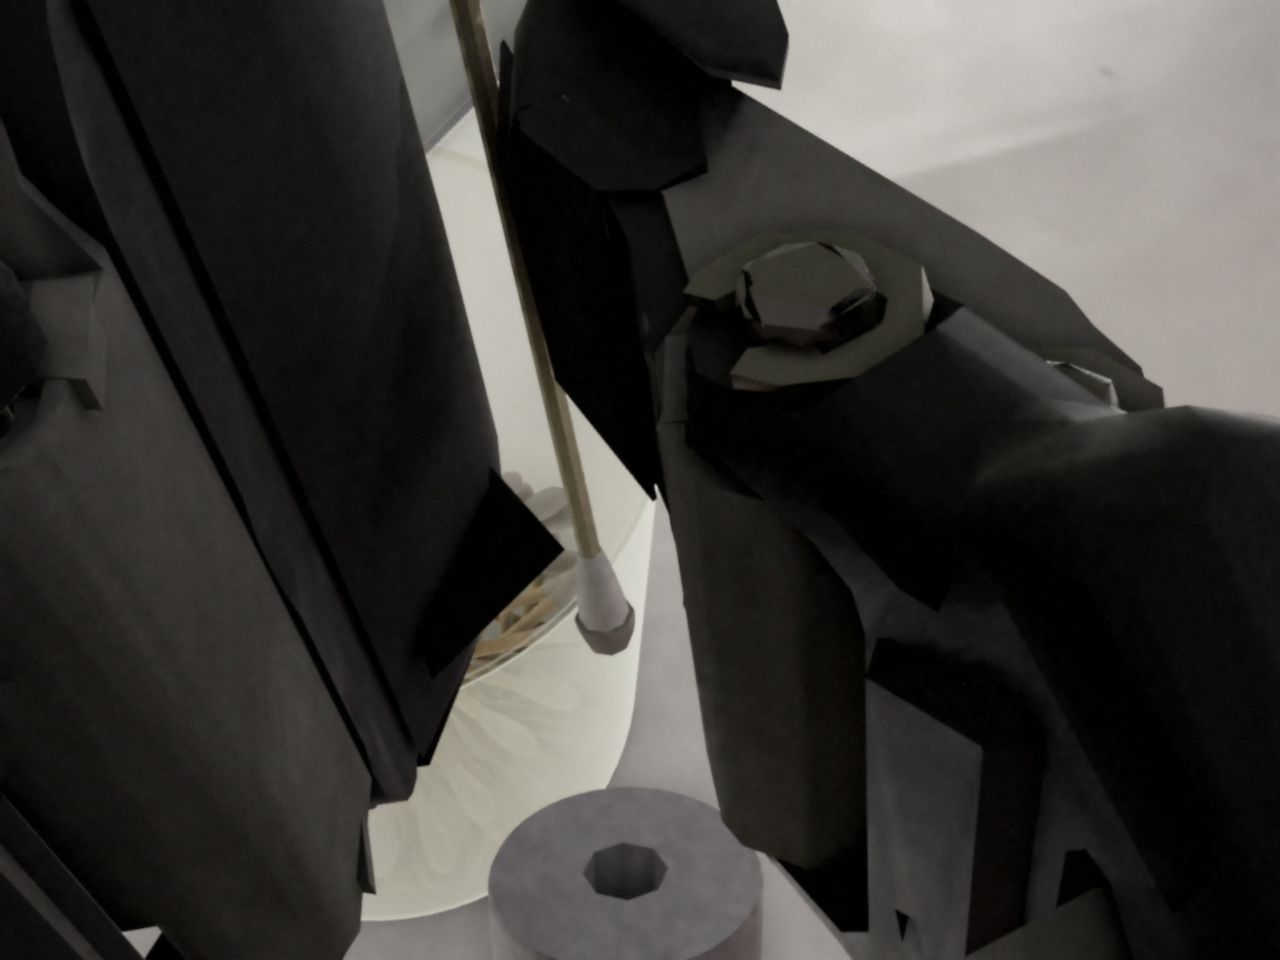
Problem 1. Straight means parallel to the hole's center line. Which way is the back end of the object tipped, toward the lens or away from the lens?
Toward the lens
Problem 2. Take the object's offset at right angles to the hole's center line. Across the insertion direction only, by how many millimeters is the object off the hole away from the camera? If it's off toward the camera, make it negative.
+4.1 mm
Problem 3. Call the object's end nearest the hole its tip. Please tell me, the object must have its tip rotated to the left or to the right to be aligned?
To the left.
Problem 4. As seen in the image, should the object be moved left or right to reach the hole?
Right
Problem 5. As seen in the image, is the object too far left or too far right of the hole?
Too far left
